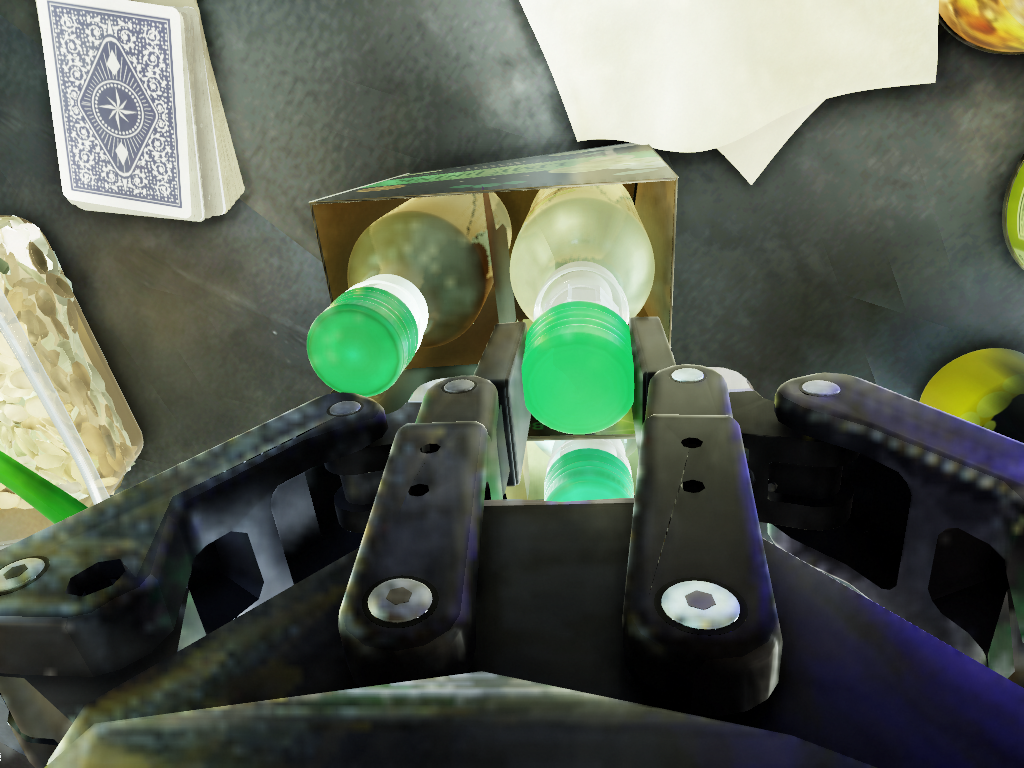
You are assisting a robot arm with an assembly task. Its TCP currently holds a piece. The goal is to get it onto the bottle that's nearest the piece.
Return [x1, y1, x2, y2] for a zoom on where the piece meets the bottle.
[520, 310, 680, 470]
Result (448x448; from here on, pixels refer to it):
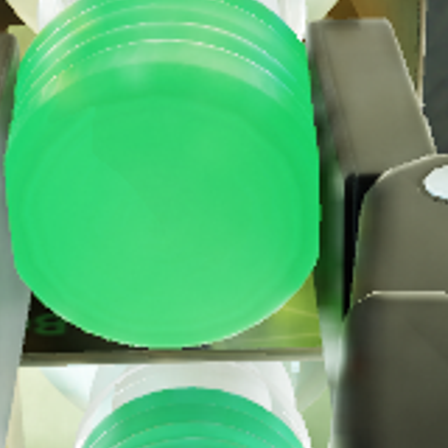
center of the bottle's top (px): (169, 78)
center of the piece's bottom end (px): (166, 106)
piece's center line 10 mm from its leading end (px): (163, 167)
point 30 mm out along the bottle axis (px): (168, 219)
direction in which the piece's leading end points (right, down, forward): [0.11, -0.52, 0.85]
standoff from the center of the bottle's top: 8 mm
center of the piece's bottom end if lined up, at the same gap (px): (169, 109)
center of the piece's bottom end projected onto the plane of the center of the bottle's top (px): (166, 75)
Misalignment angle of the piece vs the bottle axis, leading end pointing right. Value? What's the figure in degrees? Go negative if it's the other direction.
1
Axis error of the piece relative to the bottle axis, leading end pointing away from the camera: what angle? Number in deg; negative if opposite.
-8
